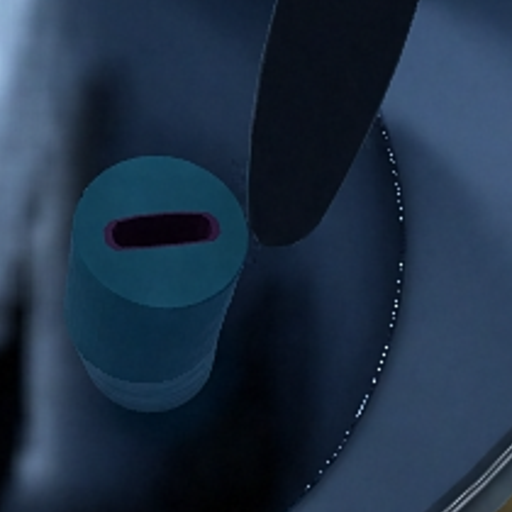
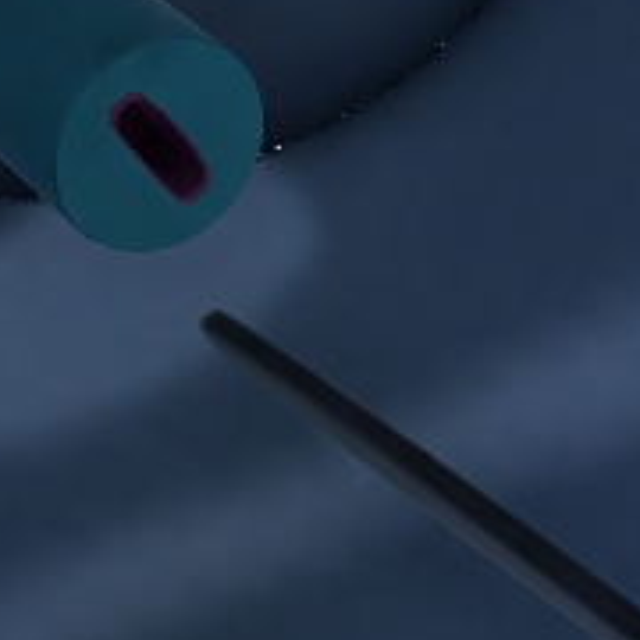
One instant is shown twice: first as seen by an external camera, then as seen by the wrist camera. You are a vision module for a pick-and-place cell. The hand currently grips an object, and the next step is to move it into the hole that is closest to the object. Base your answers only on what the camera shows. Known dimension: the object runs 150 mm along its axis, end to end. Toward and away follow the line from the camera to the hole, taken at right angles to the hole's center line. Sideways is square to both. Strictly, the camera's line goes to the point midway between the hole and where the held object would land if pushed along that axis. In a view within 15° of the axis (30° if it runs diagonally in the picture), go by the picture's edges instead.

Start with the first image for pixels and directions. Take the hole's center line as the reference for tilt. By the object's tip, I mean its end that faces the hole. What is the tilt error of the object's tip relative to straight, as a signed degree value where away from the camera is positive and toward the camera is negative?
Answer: -2.8°
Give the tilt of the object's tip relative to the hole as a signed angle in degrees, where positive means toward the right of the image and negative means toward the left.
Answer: +3.1°
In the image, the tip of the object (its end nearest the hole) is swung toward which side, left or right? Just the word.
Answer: right
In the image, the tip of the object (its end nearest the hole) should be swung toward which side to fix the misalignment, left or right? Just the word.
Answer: left
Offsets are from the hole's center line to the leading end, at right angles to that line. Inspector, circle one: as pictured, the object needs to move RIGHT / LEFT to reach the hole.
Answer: Left
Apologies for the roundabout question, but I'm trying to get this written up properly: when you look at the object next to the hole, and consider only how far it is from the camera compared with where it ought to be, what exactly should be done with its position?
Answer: Move it farther from the camera
